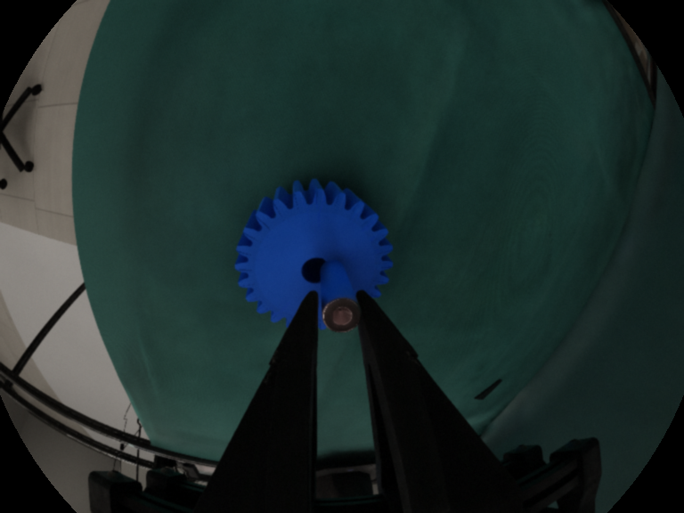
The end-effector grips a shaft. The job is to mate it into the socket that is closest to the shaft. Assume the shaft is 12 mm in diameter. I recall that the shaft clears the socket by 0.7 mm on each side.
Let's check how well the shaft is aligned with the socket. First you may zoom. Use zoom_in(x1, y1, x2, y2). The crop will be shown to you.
zoom_in(270, 220, 410, 360)
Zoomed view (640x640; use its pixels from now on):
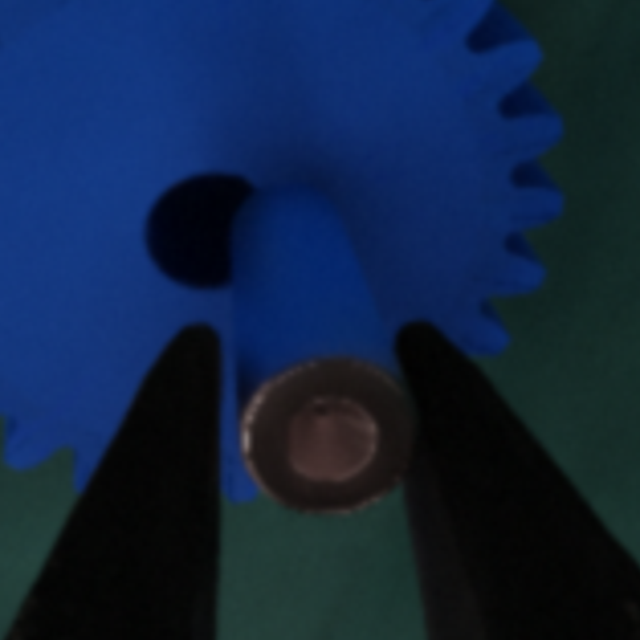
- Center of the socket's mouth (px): (212, 232)
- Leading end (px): (286, 235)
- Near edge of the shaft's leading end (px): (274, 182)
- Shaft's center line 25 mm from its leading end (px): (303, 314)
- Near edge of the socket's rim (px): (197, 178)
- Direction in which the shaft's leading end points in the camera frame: [-0.09, -0.21, 0.97]
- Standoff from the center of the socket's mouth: 3.4 mm
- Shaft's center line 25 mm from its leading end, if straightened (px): (331, 376)
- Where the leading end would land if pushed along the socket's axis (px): (281, 220)
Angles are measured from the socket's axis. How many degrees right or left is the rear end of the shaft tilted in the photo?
2° left.
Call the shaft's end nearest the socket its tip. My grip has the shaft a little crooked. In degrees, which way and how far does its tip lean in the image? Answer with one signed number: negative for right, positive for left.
-2°
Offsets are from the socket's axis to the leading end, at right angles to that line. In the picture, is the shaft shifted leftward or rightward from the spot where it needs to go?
It's shifted rightward.
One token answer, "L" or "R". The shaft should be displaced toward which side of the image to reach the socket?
L
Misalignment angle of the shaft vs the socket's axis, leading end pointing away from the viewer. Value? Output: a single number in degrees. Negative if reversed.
+15
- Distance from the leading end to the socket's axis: 7.6 mm
